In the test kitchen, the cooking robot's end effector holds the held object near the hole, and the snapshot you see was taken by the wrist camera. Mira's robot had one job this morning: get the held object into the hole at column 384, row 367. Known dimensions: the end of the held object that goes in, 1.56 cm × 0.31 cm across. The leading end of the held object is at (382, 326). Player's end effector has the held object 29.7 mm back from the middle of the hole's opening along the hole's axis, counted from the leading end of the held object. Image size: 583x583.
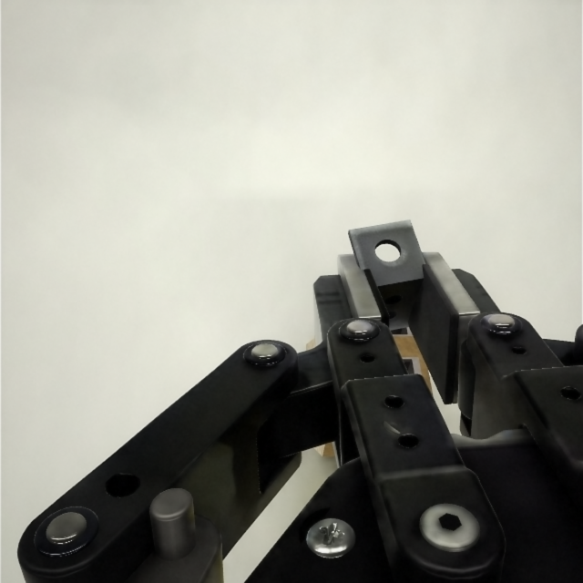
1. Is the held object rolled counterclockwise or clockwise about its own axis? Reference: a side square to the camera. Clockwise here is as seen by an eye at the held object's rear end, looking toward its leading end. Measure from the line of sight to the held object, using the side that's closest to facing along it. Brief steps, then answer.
Across its leading end, its midline runs from (354, 331) to (410, 321)
Square to the camera, that would run from (354, 318) to (410, 335)
So it's rolled about 30° counterclockwise
Answer: counterclockwise
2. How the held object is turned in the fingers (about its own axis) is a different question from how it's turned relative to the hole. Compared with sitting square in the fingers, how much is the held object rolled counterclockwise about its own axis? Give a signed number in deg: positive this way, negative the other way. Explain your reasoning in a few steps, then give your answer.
Across its leading end, its midline runs from (354, 331) to (410, 321)
Square in the fingers, that would run from (353, 328) to (410, 324)
So it's rolled about 8° counterclockwise
Answer: 8
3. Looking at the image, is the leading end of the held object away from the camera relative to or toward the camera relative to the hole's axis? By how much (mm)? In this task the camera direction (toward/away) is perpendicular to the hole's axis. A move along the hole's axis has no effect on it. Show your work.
Leading end at (382, 326), hole at (384, 367)
Gap along the axis ≈ 29.7 mm
Pushed straight in, it lands at (366, 379)
Its miss has a component of 16.8 px toward the camera
Scale that way ≈ 2.82 px/mm
Offset = 16.8 / 2.82 = 6.0 mm
Answer: 6.0 mm toward
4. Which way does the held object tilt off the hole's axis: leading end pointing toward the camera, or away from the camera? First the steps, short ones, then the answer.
Leading end at (382, 326)
20 mm back along its center line: (392, 290)
If it were straight, that would be at (395, 282)
The difference has a component of 8.1 px toward the camera
At about 3.26 px/mm, that's 8.1 / 3.26 = 2.5 mm
Its rear end leans asin(2.5 / 20) = 7° that way, so its leading end points away from the camera
Answer: away
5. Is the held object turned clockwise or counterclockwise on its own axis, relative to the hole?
counterclockwise
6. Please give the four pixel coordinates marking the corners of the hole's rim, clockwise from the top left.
(354, 359), (411, 359), (414, 374), (356, 375)
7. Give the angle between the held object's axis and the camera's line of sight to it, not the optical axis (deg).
27
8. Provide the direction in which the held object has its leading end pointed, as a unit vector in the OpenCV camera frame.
[-0.01, 0.48, 0.88]
